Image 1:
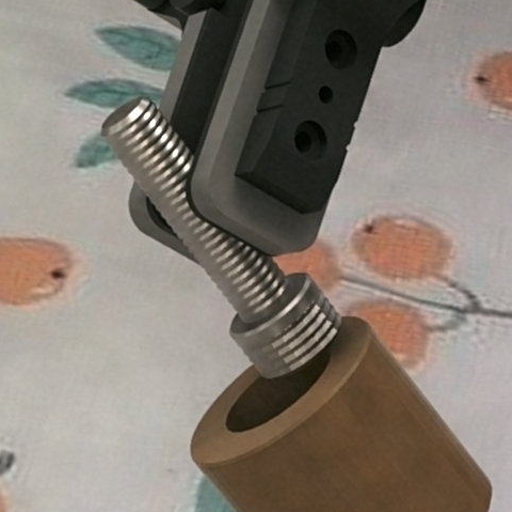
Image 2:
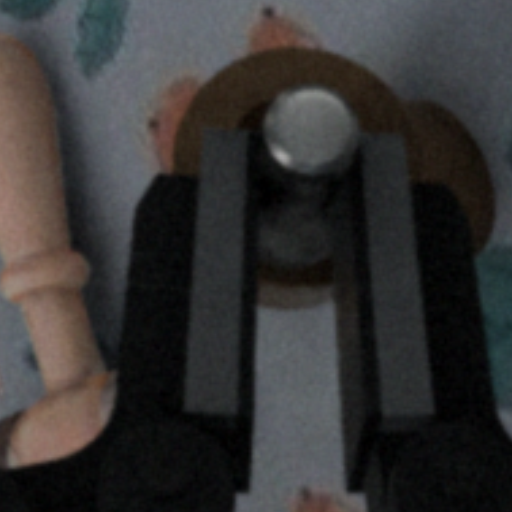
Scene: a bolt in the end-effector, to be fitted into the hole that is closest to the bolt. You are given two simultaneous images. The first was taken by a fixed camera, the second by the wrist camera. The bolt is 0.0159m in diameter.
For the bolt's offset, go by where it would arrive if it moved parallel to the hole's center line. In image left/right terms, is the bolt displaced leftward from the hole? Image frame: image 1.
No
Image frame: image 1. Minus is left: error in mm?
7 mm
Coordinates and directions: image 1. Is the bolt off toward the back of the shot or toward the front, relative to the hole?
Toward the back
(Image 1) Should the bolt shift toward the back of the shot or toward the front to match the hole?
Toward the front
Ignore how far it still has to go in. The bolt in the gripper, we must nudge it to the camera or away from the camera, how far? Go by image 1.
To the camera, 3 mm.
